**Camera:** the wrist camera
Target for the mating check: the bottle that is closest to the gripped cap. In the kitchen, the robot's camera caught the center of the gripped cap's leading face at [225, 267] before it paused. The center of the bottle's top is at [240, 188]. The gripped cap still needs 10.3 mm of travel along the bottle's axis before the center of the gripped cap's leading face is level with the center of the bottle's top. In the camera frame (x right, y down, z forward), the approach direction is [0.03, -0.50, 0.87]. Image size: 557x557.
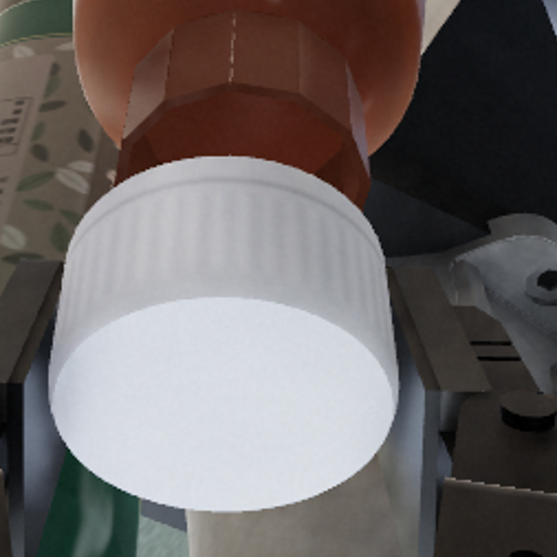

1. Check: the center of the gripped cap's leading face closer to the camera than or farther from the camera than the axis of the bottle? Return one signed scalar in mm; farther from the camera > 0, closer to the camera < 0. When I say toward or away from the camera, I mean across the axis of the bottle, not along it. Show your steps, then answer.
Leading end at [225, 267], bottle at [240, 188]
Gap along the axis ≈ 10.3 mm
Pushed straight on, it lands at [228, 212]
Its miss has a component of 23.6 px farther from the camera
Scale that way ≈ 6.03 px/mm
Offset = 23.6 / 6.03 = 3.9 mm
=> 3.9
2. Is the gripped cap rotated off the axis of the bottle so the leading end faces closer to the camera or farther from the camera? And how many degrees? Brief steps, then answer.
If it were straight, the gripped cap would be seen about 43° from end-on
It's seen about 47° from end-on
Its rear end leans 47 - 43 = 4° farther from the camera, so its leading end points closer to the camera
=> 4 deg closer
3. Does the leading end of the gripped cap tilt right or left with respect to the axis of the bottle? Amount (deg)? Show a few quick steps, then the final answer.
Leading end at [225, 267]
20 mm back along its center line: [223, 406]
If it were straight, that would be at [218, 396]
The difference has a component of 4.9 px right
At about 9.22 px/mm, that's 4.9 / 9.22 = 0.5 mm
Its rear end leans asin(0.5 / 20) = 1° that way, so its leading end points left
=> 1 deg left
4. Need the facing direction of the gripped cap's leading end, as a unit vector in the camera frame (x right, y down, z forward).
[0.01, -0.56, 0.83]
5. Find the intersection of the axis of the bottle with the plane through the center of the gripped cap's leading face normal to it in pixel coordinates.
[238, 243]
